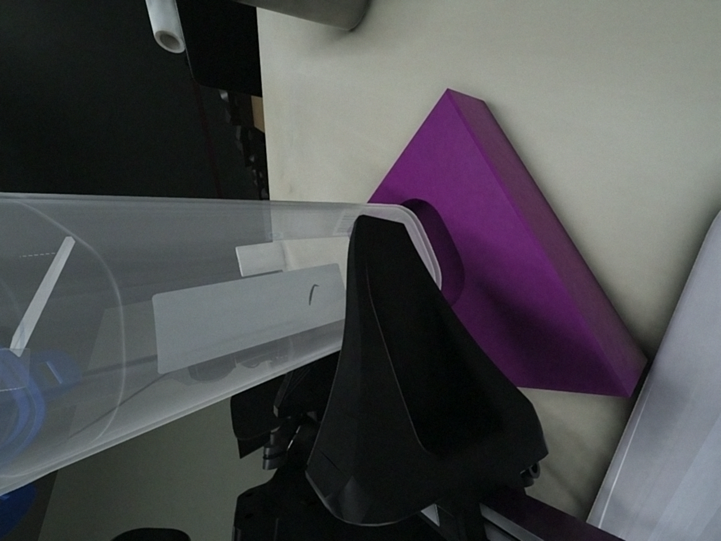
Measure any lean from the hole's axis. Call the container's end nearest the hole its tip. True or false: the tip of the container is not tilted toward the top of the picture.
True

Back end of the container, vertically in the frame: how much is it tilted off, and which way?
1.9°, up

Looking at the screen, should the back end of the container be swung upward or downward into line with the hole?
downward

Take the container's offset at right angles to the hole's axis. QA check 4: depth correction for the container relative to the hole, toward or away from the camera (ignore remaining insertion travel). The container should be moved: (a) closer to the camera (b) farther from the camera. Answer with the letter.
a
